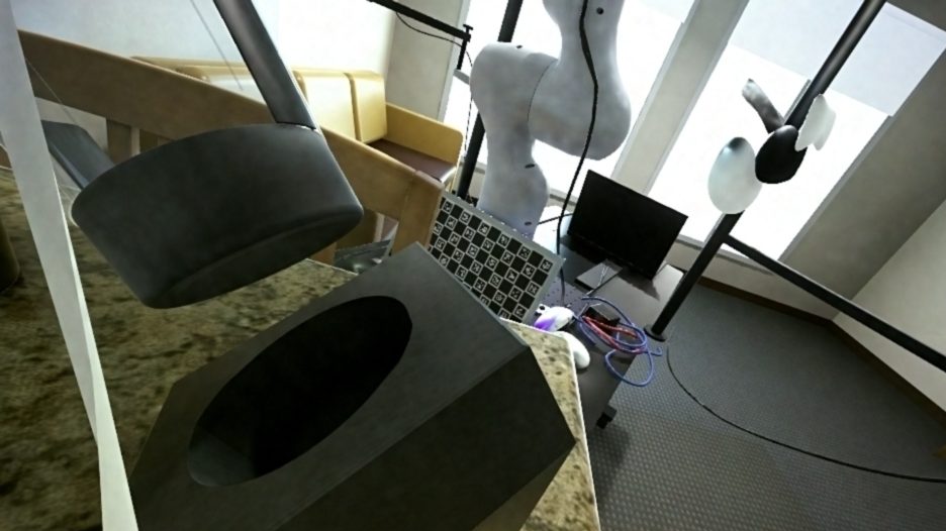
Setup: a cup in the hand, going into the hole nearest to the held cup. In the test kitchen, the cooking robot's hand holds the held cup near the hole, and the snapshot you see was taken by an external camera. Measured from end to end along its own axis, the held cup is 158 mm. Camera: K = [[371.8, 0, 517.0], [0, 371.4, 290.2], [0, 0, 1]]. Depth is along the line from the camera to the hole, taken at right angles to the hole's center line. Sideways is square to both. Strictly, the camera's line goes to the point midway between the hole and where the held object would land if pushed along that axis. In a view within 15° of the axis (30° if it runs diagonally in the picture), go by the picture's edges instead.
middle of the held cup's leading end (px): [272, 259]
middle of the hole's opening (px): [305, 370]
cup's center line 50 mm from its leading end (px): [184, 128]
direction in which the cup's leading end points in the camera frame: [0.47, 0.86, 0.18]
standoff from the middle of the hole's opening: 29.9 mm
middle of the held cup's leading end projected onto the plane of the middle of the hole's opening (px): [325, 319]

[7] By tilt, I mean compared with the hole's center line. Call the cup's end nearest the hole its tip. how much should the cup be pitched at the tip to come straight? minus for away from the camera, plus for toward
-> -22°

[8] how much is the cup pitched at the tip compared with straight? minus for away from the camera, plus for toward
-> +22°

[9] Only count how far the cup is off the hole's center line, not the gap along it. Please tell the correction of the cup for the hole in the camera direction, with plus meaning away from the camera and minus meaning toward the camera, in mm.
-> -25.4 mm

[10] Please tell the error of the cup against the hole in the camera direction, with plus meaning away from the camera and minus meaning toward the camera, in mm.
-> +25.4 mm

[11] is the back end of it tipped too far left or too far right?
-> right
